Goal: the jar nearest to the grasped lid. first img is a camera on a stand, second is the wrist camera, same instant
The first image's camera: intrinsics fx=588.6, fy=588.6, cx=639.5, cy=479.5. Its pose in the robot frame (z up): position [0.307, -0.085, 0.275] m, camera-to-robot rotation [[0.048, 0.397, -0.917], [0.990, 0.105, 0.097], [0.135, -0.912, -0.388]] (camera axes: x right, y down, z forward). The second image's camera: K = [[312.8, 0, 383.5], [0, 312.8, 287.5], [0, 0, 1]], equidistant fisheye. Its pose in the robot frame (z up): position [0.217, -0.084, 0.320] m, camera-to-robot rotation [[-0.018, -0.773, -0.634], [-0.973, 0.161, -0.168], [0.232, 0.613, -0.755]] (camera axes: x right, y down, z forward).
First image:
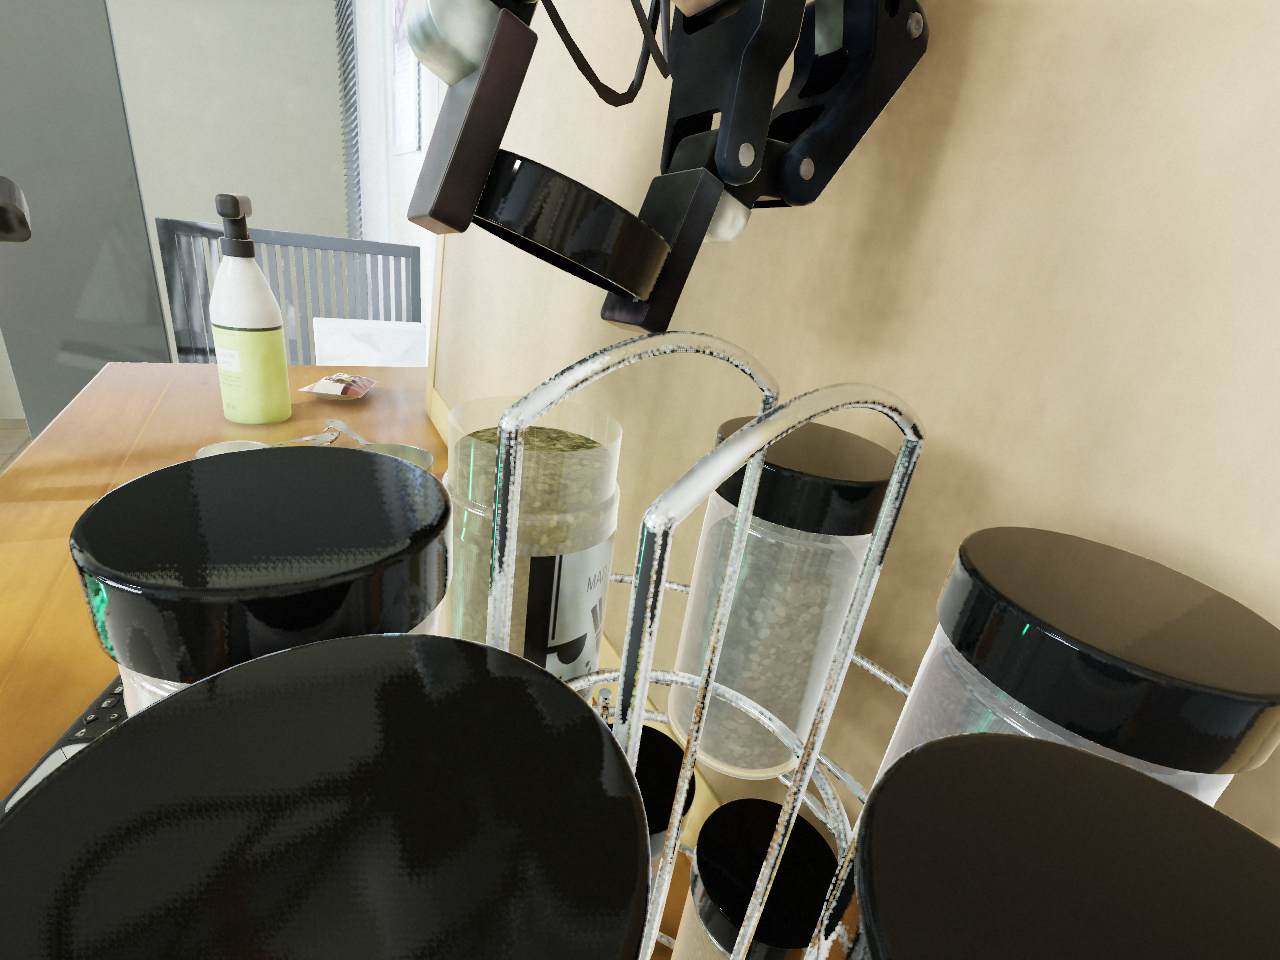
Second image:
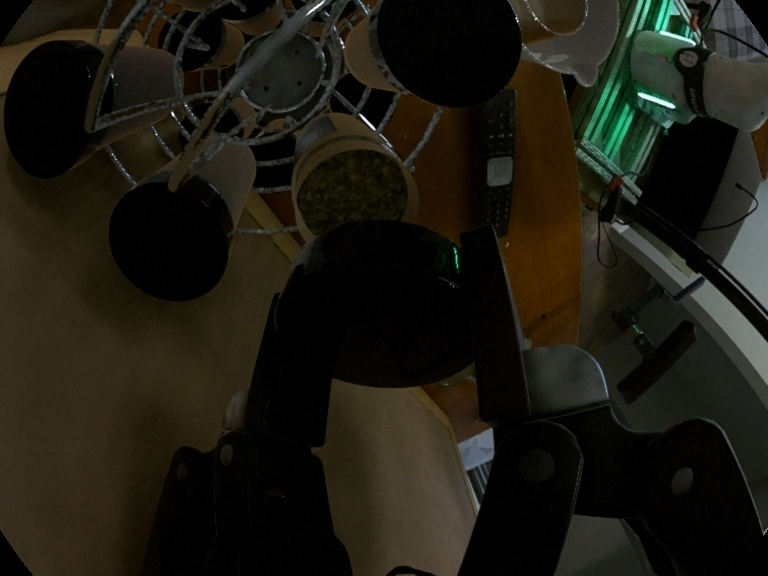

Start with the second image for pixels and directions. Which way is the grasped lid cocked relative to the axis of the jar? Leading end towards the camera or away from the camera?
towards
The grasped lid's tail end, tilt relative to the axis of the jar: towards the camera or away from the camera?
away
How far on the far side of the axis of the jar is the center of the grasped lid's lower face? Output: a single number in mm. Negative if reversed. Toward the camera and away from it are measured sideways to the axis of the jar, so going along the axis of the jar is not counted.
6.2
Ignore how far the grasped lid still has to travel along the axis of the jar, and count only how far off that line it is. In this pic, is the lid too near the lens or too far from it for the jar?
Too far
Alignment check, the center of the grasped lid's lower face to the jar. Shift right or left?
right
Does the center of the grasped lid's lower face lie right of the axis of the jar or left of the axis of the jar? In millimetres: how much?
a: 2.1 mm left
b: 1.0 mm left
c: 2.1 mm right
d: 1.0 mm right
a
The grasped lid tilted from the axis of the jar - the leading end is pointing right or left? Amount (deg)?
19 deg right
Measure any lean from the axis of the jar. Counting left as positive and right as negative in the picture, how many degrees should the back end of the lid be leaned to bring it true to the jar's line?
-19°
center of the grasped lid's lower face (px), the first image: (554, 260)
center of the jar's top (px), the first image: (535, 451)
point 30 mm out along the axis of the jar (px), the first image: (544, 322)
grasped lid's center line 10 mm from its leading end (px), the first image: (572, 215)
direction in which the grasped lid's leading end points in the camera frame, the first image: [-0.42, 0.89, 0.20]
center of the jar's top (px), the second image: (355, 201)
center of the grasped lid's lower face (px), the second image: (383, 299)
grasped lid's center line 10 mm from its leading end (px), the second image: (380, 334)
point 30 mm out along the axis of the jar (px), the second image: (373, 247)
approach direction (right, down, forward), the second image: [-0.23, -0.61, 0.75]
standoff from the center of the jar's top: 42.6 mm
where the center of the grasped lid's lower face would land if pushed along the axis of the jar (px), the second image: (354, 219)
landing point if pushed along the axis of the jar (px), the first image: (540, 442)
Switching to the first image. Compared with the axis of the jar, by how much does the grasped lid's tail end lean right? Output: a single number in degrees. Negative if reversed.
18
